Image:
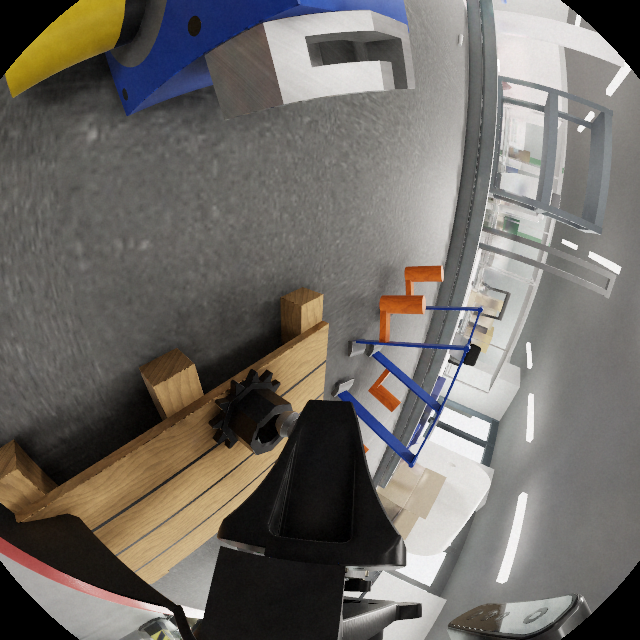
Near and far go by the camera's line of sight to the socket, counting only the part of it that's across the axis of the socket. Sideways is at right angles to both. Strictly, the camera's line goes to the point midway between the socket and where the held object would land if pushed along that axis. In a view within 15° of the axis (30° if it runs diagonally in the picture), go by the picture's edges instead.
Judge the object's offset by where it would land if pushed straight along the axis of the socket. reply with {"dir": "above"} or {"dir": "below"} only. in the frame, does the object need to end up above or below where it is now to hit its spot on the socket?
{"dir": "below"}

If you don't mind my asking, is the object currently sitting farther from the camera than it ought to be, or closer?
closer
